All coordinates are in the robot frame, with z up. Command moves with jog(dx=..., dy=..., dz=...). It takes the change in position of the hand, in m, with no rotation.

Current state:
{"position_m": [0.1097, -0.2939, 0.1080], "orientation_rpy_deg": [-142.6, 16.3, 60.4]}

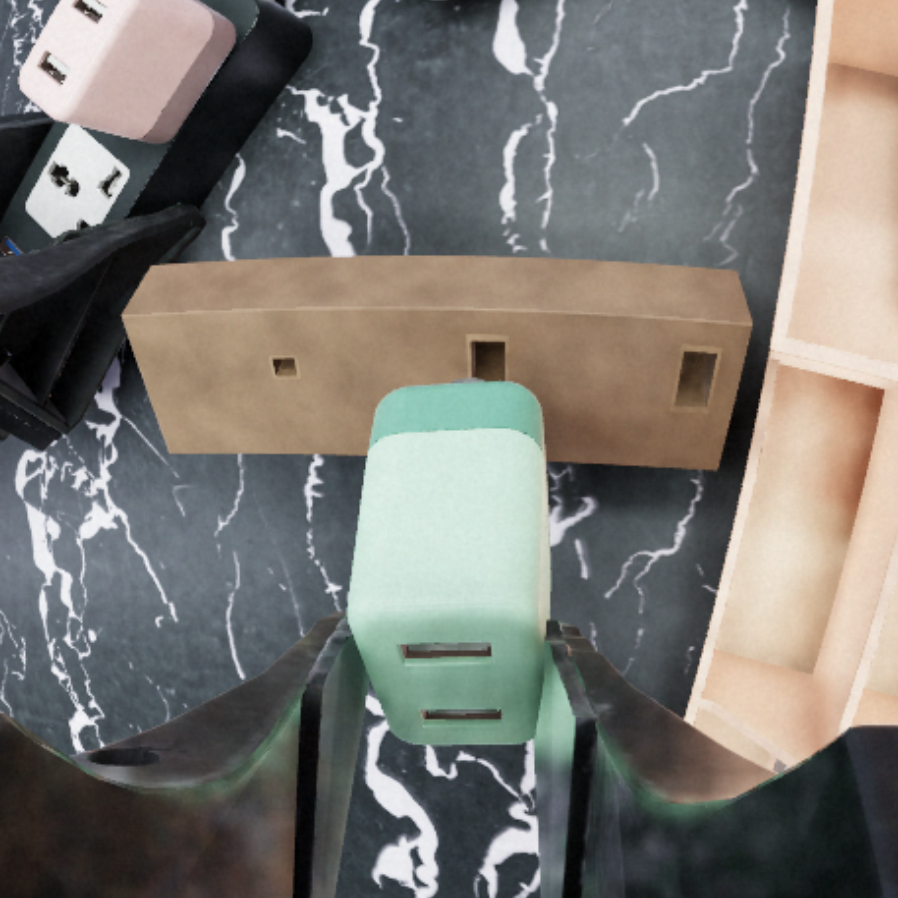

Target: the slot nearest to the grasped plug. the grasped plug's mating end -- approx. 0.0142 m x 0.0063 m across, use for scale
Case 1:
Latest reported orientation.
[-142.6, 16.3, 60.4]
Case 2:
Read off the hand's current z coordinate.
0.1080 m
